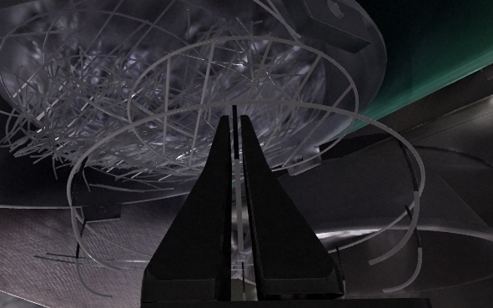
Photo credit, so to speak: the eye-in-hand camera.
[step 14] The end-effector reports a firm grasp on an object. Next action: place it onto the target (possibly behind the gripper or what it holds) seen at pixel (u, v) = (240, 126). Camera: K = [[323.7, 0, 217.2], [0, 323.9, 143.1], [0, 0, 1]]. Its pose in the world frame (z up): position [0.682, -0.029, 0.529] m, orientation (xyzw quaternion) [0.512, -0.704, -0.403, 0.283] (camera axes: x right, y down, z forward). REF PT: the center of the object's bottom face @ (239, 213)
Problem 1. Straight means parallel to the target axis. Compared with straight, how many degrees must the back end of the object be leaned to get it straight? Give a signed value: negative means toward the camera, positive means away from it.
+6°
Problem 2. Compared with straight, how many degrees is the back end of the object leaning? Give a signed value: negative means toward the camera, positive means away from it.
-6°
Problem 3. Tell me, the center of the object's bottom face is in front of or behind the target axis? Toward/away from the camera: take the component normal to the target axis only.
Behind
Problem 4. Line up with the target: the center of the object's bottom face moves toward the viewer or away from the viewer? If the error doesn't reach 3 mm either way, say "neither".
Toward
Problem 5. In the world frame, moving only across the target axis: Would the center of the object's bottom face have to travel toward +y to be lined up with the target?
No
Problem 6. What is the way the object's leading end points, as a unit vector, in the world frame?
[-0.09, 0.05, -0.99]
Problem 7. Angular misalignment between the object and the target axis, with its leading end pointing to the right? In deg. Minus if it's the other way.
-1
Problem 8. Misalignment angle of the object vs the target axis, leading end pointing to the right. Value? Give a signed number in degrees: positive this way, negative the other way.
-1
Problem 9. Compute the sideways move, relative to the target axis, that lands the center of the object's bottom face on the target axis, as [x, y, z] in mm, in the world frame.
[12.0, -5.3, 0.0]
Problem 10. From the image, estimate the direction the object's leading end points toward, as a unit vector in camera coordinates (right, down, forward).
[0.00, -0.80, 0.60]
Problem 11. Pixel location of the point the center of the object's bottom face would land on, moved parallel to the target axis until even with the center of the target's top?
(237, 134)
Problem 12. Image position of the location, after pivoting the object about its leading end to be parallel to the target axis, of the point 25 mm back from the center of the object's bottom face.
(240, 247)
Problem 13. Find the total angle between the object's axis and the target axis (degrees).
6°
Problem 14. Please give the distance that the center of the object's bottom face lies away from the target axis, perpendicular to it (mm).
13.1 mm
